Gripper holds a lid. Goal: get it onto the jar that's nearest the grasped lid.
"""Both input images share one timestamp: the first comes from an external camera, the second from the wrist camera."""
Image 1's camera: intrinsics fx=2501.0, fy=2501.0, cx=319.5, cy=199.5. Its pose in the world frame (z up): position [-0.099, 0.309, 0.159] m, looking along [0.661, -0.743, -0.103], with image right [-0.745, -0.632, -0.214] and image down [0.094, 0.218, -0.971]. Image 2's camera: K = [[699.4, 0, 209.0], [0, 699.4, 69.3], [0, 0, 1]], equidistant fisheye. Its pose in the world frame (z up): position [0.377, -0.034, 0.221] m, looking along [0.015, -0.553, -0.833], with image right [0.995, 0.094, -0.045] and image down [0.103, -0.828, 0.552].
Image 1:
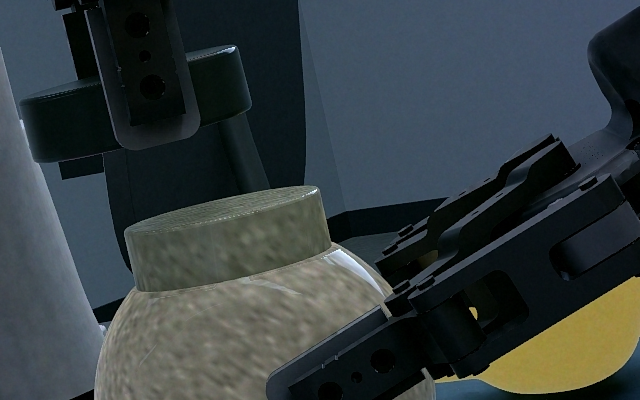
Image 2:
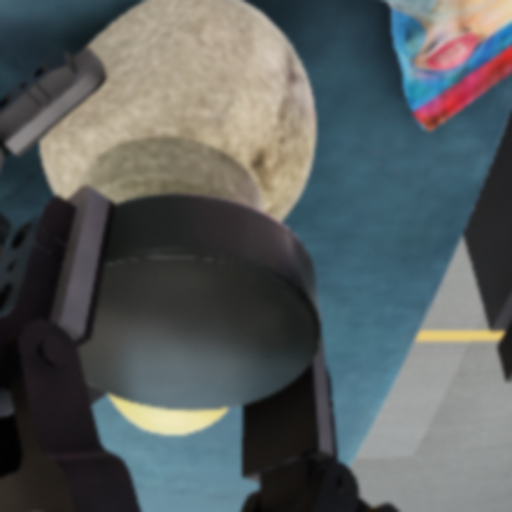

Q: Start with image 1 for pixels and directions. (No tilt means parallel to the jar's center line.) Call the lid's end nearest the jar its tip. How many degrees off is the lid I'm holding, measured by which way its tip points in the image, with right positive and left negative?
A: 2°

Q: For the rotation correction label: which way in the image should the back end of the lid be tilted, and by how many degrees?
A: Right, 2°

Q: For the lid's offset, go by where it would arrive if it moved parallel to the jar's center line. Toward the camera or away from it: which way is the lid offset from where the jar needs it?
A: Toward

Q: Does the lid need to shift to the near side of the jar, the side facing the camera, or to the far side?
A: far

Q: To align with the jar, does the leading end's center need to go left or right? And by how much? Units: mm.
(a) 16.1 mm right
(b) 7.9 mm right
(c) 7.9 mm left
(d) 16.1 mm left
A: a
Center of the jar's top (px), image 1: [221, 208]
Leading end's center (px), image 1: [143, 135]
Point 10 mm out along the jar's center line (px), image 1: [213, 172]
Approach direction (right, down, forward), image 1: [0.21, 0.97, 0.10]
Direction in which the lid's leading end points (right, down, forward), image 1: [0.24, 0.96, 0.11]
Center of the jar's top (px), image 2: [164, 250]
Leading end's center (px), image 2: [186, 284]
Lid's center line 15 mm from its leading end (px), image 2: [183, 335]
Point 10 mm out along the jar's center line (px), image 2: [160, 277]
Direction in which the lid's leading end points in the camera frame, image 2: [0.03, -0.53, 0.85]
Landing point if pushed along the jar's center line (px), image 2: [192, 212]
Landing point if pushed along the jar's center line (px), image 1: [163, 223]
